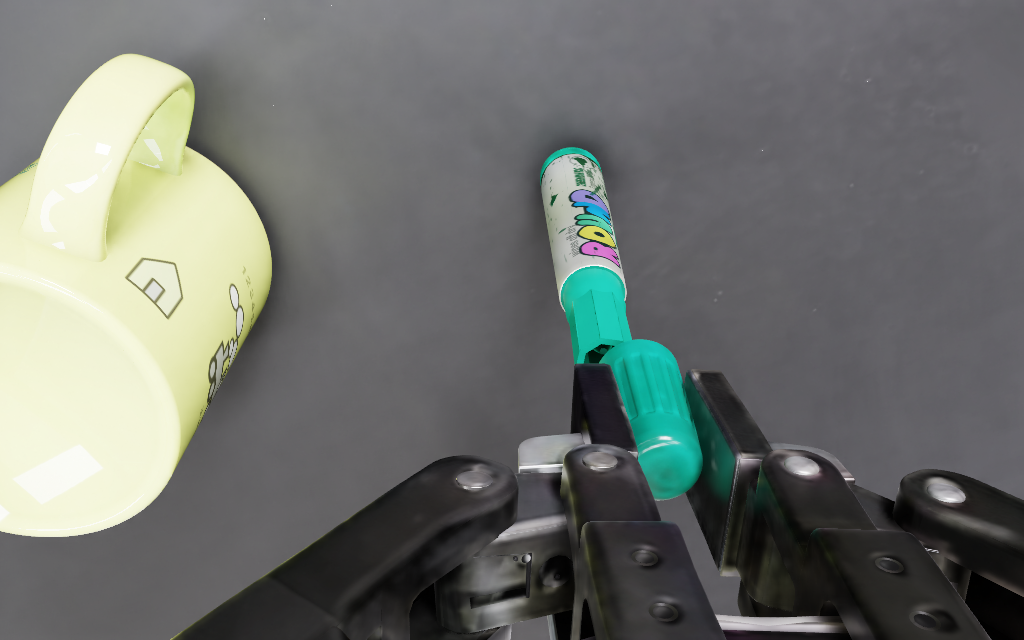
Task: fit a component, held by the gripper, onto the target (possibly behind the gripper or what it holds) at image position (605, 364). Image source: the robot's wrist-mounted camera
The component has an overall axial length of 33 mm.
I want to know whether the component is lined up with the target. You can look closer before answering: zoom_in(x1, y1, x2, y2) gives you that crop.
zoom_in(530, 300, 780, 550)
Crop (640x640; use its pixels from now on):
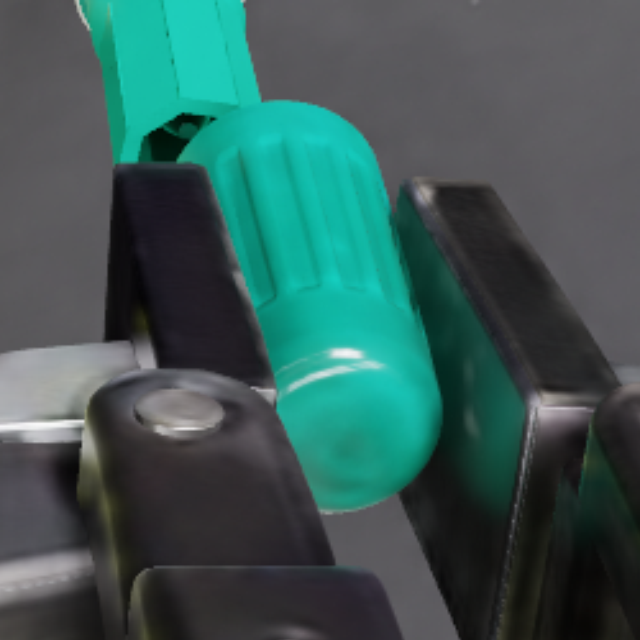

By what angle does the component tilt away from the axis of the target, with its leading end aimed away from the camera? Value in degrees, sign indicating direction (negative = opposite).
3
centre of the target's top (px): x=193, y=164
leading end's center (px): x=271, y=193
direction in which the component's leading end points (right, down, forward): [0.00, -0.45, 0.89]

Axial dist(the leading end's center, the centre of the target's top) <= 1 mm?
no
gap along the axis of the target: 4.6 mm
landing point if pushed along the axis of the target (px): x=264, y=163
